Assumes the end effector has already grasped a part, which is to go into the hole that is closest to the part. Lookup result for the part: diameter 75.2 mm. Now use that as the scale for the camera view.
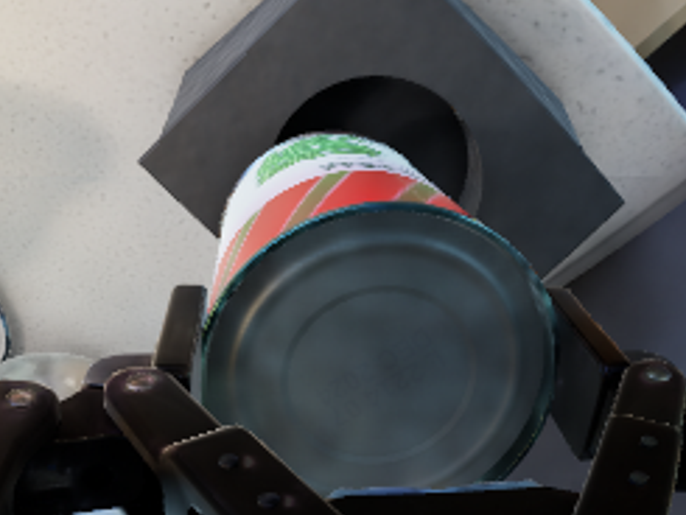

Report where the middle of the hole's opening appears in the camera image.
(375, 184)

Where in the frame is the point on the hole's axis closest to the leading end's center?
(379, 205)

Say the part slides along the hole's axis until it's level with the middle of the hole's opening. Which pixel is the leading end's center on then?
(330, 217)

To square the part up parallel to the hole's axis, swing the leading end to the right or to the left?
Right

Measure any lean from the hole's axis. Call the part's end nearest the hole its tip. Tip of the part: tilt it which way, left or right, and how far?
6° to the right

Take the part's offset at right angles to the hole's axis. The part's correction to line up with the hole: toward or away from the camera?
Toward

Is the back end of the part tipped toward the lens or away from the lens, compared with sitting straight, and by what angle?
Toward the lens, 4°

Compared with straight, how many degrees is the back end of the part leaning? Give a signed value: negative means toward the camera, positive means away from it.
-4°

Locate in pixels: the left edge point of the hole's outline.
(267, 194)

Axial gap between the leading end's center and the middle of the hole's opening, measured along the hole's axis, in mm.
Unclear from this far: roughly 15 to 43 mm. A closer look would settle it.

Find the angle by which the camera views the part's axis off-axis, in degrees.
16

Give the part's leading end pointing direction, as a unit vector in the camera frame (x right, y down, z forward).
[0.01, -0.17, 0.99]
